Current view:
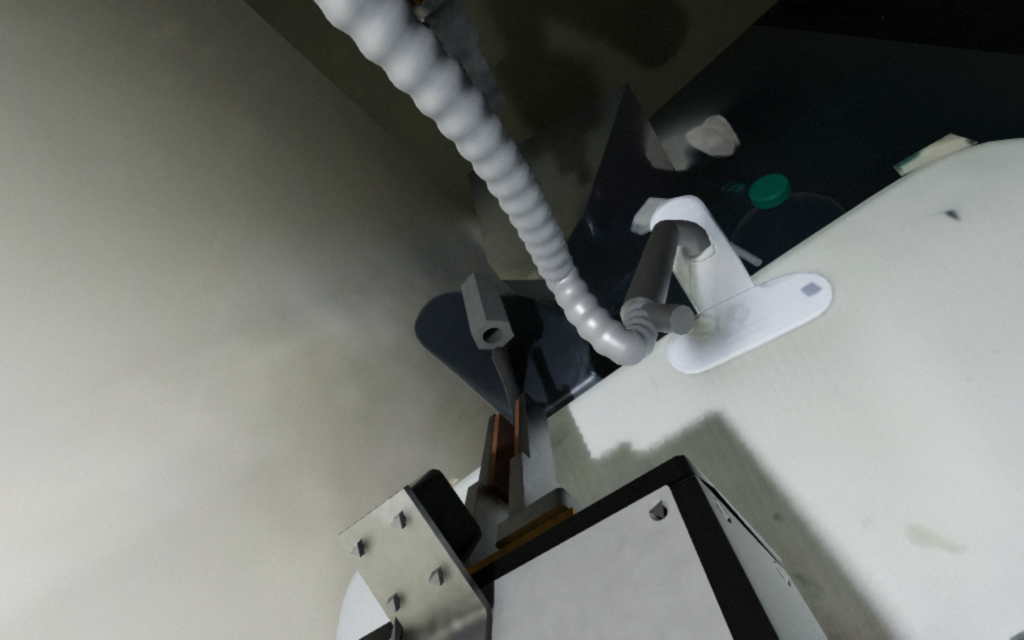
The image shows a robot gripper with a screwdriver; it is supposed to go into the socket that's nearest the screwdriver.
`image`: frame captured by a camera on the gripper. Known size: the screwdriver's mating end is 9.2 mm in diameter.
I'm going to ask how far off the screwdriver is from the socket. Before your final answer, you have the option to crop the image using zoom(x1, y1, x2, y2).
zoom(440, 290, 540, 390)
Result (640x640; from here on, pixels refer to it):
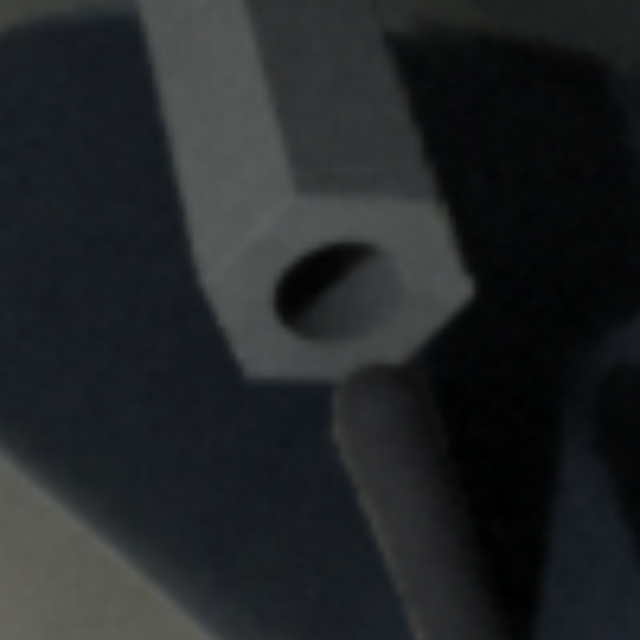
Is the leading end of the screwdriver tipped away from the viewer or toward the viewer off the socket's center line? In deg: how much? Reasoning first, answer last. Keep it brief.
If it were straight, the screwdriver would be seen about 46° from end-on
It's seen about 53° from end-on
Its back end leans 53 - 46 = 7° away from the viewer, so its leading end points toward the viewer
Answer: toward, 7°
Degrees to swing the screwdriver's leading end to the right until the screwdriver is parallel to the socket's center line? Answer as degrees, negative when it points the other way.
4
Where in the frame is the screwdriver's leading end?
(367, 379)
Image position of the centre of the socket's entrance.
(341, 292)
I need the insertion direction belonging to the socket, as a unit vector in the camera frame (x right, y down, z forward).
[-0.22, -0.64, 0.74]
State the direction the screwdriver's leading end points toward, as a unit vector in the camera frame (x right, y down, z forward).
[-0.30, -0.70, 0.64]
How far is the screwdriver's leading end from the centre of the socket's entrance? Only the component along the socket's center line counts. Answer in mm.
12.1 mm
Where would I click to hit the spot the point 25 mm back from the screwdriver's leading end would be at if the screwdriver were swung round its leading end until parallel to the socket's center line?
(424, 582)
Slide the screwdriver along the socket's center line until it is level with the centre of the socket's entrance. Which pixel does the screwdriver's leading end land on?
(343, 291)
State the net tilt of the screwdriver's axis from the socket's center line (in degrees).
8°
